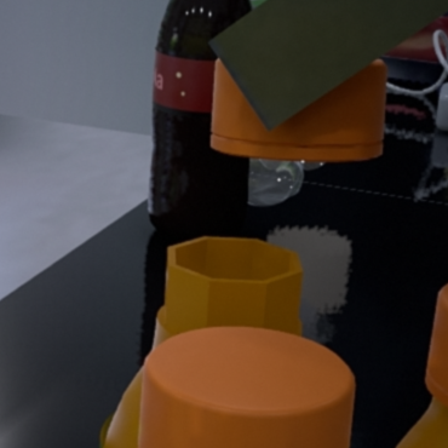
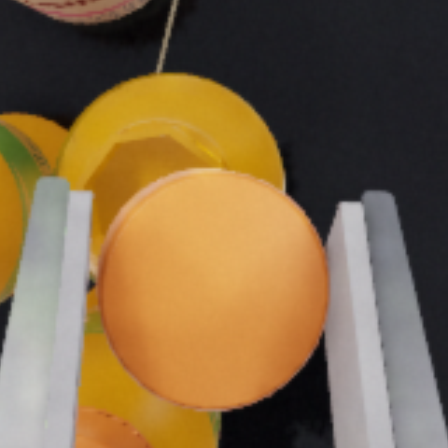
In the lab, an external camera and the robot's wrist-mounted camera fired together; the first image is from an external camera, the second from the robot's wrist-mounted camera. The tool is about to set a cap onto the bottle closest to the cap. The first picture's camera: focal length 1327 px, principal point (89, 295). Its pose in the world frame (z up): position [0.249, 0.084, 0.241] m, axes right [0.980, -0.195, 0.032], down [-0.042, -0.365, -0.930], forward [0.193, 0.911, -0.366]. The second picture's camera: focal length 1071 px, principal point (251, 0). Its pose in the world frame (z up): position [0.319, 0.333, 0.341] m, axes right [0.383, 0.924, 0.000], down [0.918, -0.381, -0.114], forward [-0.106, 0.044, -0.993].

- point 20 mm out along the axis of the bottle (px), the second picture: (138, 213)
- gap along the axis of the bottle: 19 mm
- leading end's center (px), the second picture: (204, 276)
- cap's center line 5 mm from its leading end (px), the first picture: (297, 125)
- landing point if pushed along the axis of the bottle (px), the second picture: (209, 260)
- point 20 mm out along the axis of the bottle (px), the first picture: (241, 157)

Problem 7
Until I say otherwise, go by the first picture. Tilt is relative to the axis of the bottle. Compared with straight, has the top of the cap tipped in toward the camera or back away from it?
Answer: It has tipped 8 degrees back away from the camera.
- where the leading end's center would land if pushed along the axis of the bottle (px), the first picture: (286, 247)

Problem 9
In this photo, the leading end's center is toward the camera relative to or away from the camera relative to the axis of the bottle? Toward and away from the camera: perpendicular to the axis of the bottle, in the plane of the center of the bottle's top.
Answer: away

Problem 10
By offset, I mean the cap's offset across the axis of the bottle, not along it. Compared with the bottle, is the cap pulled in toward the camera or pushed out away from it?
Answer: Pushed out
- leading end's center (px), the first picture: (295, 151)
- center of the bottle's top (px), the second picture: (151, 203)
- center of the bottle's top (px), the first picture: (233, 258)

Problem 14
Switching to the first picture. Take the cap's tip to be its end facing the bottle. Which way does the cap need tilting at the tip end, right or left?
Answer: Left

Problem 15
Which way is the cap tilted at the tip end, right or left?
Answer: Right

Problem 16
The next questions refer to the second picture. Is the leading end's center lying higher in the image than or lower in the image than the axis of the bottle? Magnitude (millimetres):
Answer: 9 mm lower

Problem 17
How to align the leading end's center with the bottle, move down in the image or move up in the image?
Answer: up

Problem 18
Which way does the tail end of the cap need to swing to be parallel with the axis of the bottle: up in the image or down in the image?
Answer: down

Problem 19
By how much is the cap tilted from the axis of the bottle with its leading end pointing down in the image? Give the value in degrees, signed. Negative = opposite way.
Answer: +2

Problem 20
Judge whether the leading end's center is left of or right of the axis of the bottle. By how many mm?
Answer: 10 mm right

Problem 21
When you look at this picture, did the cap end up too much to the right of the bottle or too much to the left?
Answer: right
